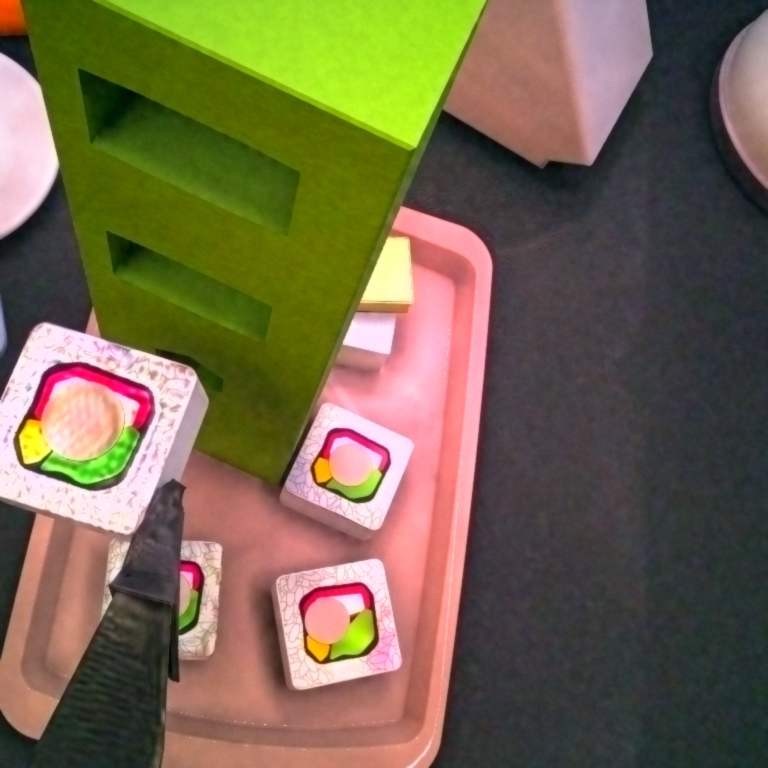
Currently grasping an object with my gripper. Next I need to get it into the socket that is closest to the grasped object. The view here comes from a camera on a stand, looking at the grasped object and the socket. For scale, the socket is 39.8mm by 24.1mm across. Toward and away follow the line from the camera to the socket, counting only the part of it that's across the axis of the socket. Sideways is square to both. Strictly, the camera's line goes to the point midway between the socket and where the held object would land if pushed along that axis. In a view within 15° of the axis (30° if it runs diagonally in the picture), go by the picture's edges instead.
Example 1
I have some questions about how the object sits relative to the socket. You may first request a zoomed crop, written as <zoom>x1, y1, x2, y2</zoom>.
<zoom>0, 150, 460, 610</zoom>
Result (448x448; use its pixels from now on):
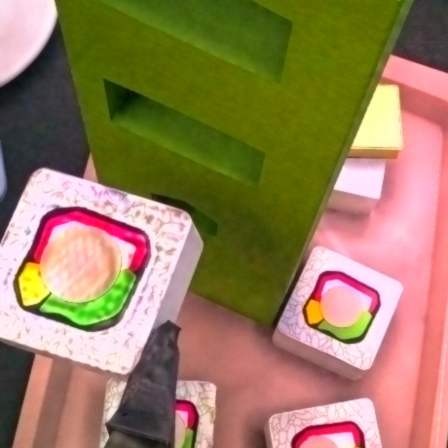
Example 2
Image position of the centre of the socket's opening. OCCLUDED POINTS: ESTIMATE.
(184,136)
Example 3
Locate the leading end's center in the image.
(124,202)
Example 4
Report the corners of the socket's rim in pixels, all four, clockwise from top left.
(102,76), (265,151), (257,190), (110,122)
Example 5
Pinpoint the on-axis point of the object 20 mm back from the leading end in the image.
(91,284)
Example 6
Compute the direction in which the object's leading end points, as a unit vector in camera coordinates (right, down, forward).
[0.29, -0.91, 0.28]
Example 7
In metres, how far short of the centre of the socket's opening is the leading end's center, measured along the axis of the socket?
0.0207 m
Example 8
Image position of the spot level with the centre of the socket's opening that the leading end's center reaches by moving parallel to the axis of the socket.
(166,128)
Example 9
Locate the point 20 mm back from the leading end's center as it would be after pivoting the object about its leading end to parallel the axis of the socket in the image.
(81,278)
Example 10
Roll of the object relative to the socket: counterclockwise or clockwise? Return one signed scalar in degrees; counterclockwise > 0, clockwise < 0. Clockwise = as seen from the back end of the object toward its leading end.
7
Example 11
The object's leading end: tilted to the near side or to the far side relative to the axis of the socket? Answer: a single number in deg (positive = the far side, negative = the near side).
-4
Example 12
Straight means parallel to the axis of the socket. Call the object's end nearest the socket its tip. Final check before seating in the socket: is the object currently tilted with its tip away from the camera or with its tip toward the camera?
It is tilted with its tip 4° toward the camera.
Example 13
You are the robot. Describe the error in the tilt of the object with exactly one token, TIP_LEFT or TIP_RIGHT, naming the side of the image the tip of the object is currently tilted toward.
TIP_LEFT
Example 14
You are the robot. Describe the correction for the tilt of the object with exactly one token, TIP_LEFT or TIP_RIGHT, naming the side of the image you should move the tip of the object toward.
TIP_RIGHT
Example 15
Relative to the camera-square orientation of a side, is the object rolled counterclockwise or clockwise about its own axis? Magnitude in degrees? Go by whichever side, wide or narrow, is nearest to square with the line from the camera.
18° counterclockwise
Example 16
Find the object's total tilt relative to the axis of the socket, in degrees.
8
